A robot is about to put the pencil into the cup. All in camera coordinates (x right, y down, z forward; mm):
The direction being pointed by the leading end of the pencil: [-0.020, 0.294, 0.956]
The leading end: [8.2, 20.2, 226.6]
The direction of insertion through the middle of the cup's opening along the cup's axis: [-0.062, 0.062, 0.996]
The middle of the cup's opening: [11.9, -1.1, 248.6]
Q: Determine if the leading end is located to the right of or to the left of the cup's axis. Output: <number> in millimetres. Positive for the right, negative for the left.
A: -4.9

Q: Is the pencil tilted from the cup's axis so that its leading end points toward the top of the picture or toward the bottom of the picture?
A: Down

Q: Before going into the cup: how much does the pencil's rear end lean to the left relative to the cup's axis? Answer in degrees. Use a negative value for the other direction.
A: 2

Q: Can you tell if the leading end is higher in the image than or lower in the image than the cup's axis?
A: Lower
